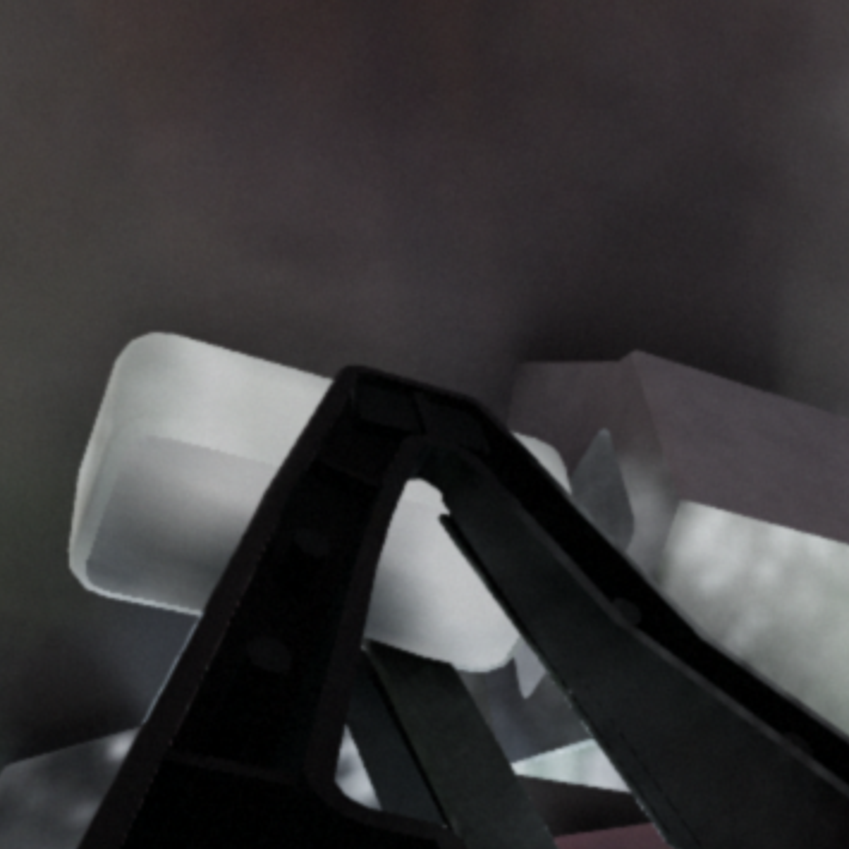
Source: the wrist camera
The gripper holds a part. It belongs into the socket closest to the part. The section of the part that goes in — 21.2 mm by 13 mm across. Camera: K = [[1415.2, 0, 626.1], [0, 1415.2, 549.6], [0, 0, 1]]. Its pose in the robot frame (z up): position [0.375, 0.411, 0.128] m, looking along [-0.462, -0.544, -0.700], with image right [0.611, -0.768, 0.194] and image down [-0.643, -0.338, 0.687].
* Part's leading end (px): (540, 566)
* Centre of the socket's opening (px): (564, 564)
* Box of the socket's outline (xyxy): [501, 420, 638, 705]
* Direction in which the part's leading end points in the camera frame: [0.87, 0.22, 0.45]
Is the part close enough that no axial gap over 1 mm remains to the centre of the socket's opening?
Yes
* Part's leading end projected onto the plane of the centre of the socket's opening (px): (545, 567)
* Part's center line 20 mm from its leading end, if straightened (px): (345, 520)
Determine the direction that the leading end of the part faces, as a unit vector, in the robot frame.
[0.18, -0.98, 0.01]
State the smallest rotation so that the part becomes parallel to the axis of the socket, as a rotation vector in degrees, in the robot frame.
[0, 0, 0]
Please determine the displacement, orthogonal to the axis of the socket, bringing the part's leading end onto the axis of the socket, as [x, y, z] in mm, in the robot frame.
[3.1, 0.6, 2.6]
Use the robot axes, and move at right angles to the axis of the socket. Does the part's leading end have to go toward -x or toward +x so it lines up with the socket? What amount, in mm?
3.1 mm +x
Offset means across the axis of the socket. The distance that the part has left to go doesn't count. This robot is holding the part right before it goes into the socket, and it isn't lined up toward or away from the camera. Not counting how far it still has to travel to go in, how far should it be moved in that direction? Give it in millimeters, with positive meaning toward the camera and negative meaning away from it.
+4.0 mm
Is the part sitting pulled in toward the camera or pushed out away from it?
Pushed out away from the camera, 4.0 mm.
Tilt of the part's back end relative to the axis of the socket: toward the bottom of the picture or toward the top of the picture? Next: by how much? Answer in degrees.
0°
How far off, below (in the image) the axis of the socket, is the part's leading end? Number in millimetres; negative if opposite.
+0.8
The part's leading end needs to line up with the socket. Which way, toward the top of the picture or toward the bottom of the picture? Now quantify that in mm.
0.8 mm up
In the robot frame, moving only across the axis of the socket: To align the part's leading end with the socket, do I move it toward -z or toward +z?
+z
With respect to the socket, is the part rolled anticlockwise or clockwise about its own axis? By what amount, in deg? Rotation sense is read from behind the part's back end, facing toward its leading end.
1° clockwise
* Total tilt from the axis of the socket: 0°
